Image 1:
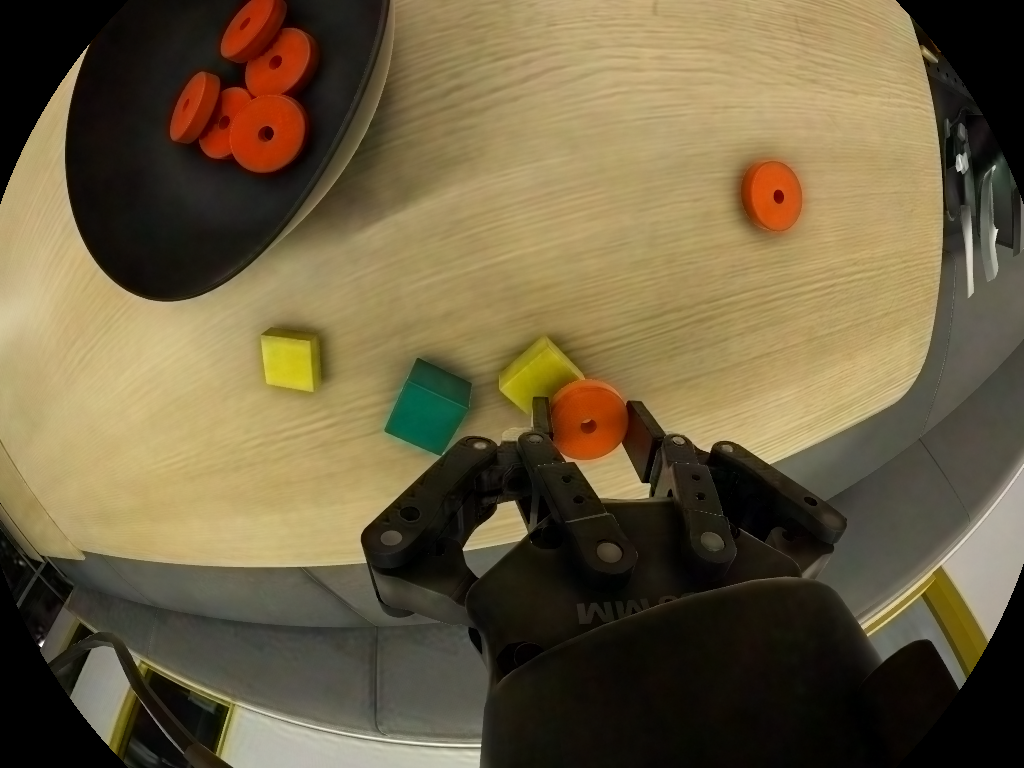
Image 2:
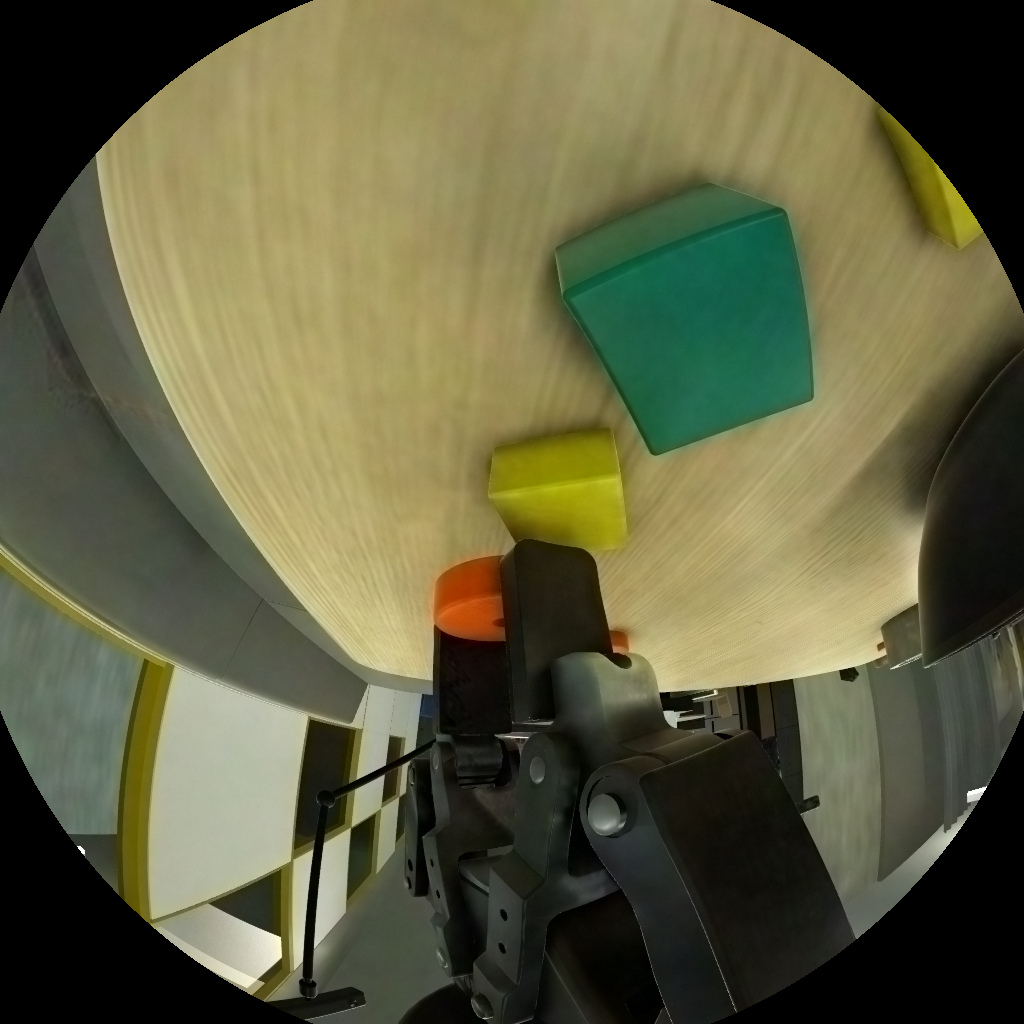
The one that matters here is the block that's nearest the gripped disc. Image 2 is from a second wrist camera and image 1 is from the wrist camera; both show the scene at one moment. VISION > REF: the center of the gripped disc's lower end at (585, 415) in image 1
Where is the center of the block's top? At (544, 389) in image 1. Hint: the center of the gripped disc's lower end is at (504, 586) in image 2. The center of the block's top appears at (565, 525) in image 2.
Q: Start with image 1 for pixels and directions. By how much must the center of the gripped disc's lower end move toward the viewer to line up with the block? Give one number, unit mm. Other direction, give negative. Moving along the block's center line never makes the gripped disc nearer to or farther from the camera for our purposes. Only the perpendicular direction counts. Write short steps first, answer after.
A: Image 1: leading end at (585, 415), block at (544, 389)
Image 2: leading end at (504, 586), block at (565, 525)
Let g be the gap along the axis, d the offset away from image 1's camera, and s the offset to the right in image 1
s ≈ 14.9 mm
In image 1 it looks 15.8 mm out along the axis: 0.5 g + 0.86 d - 0.07 s = 15.8
In image 2 it looks 15.7 mm out along the axis: 0.83 g - 0.15 d + 0.53 s = 15.7
Solving: g = 11.7 mm, d = 12.8 mm
Final answer: 12.8
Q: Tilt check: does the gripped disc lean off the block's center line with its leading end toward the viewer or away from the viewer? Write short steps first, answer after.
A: Leading end at (585, 415)
10 mm back along its center line: (589, 425)
If it were straight, that would be at (589, 428)
The difference has a component of 2.3 px toward the viewer
At about 1.8 px/mm, that's 2.3 / 1.8 = 1.3 mm
Its back end leans asin(1.3 / 10) = 7° that way, so its leading end points away from the viewer
Final answer: Away
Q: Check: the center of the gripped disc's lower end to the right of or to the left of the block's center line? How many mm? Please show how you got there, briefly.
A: Leading end at (585, 415), block at (544, 389)
Gap along the axis ≈ 11.6 mm
Pushed straight on, it lands at (580, 402)
Its miss has a component of 30.9 px to the right
Scale that way ≈ 2.07 px/mm
Offset = 30.9 / 2.07 = 14.9 mm
Final answer: 14.9 mm right
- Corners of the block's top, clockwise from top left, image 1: (498, 390), (548, 346), (590, 389), (541, 427)
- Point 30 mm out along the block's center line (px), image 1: (552, 426)
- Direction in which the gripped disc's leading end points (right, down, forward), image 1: [0.01, -0.37, 0.93]
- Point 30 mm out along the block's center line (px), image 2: (567, 641)
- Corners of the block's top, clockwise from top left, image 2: (485, 496), (620, 475), (628, 548), (523, 560)
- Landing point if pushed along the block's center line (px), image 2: (506, 548)
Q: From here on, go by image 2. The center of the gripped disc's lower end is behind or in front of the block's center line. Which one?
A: Behind
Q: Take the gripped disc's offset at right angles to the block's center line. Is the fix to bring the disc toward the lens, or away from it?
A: Toward the lens, 12.3 mm.
